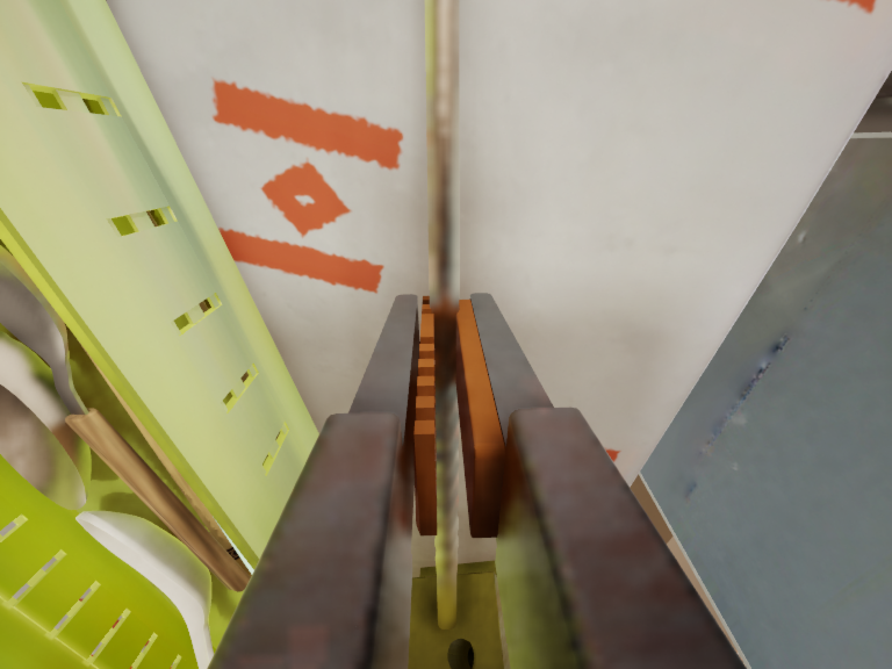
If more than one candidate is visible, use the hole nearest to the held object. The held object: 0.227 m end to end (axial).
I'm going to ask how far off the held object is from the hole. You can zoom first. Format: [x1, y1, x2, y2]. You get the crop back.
[360, 509, 520, 669]
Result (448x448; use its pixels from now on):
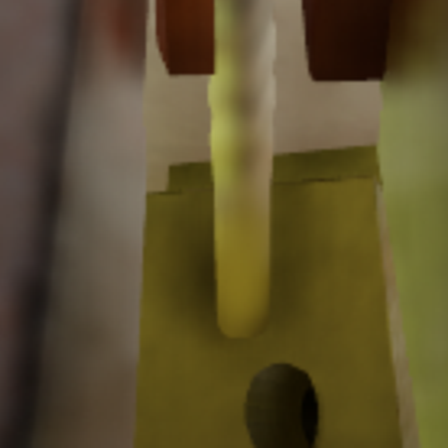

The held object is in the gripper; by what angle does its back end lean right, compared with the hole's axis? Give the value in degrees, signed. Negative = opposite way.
10

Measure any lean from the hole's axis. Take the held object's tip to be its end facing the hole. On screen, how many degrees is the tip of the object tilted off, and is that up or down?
23°, down

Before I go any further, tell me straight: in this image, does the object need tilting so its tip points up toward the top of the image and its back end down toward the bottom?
Yes

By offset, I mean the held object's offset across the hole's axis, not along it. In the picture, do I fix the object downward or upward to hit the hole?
Fix it downward in the picture.

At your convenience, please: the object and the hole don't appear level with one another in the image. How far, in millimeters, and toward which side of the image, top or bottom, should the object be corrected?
Toward the bottom, 7.5 mm
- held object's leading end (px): [243, 312]
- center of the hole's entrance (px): [282, 411]
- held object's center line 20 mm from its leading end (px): [242, 188]
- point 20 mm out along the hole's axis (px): [243, 407]
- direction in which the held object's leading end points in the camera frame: [0.00, 0.91, 0.42]

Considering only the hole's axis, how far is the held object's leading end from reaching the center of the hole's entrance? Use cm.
Unclear from nearly end-on: roughly 0.00 to 1.10 cm. A look from the side would settle it.
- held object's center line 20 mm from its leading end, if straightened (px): [198, 292]
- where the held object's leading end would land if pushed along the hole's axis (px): [249, 315]
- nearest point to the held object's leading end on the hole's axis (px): [276, 410]
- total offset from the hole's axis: 0.82 cm
